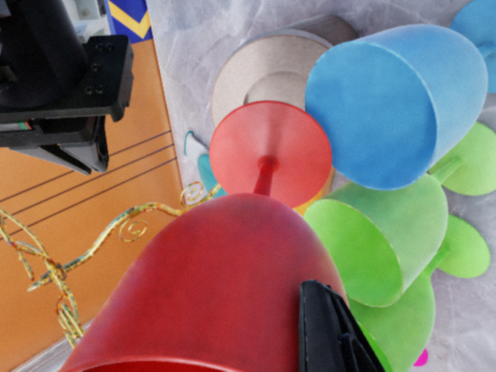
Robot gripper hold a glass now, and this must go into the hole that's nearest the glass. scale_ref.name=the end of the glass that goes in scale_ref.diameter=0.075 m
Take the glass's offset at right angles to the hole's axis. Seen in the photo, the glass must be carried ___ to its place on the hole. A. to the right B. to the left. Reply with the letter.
A

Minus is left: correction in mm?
4.7 mm

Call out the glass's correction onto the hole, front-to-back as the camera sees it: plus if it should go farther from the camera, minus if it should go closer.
+21.0 mm

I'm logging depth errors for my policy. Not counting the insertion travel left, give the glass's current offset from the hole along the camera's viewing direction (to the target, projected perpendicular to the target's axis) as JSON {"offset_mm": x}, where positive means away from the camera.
{"offset_mm": -21.0}
